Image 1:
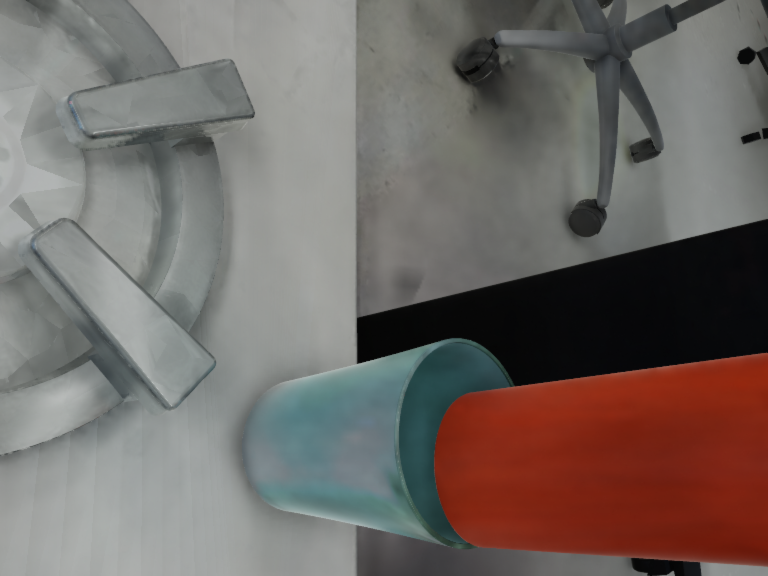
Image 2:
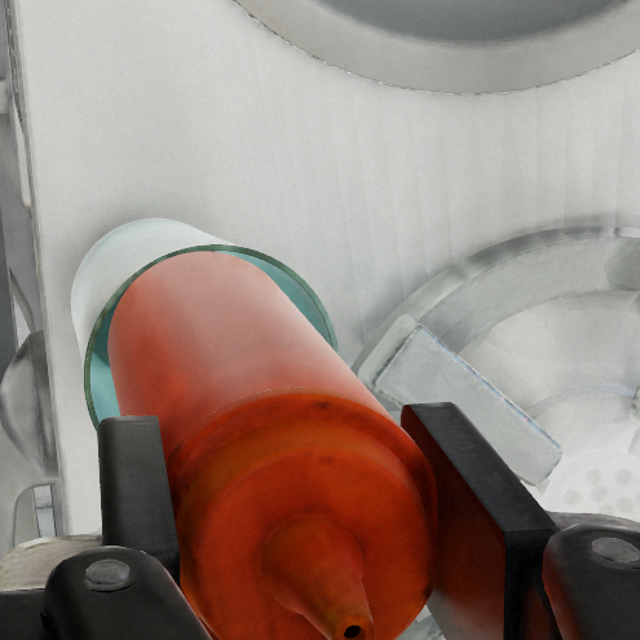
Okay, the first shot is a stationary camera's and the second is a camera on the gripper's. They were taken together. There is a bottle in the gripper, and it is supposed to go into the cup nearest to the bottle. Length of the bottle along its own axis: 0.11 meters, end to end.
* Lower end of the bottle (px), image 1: (478,467)
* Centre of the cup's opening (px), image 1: (468,439)
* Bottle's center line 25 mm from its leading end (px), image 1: (579,463)
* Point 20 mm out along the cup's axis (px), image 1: (542,437)
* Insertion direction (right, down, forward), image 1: [-0.68, 0.19, 0.70]
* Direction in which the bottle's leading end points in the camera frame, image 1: [-0.73, 0.21, 0.65]
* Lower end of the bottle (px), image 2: (201,342)
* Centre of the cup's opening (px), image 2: (213,373)
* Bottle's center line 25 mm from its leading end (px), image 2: (222,384)
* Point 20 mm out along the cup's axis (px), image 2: (237,404)
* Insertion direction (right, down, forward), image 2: [-0.09, -0.11, 0.99]
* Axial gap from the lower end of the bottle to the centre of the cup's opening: 1.2 mm
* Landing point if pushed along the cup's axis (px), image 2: (200,341)
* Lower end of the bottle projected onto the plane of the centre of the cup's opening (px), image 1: (474,467)
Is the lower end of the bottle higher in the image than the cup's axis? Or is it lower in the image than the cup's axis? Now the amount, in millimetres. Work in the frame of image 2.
6.0 mm higher
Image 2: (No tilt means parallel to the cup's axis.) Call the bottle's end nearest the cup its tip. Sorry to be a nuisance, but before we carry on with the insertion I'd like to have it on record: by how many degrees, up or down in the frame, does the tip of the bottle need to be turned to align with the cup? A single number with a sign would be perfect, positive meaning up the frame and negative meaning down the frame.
-2°
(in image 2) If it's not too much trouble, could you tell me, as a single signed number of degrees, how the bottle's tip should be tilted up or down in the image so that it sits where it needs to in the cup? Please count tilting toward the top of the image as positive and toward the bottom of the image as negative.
-2°
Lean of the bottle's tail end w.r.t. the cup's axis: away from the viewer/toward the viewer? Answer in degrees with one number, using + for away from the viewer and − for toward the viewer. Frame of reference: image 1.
4
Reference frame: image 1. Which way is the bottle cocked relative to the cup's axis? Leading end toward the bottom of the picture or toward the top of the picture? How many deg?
2 degrees down
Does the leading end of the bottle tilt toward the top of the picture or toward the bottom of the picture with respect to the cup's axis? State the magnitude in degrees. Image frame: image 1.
2 degrees down
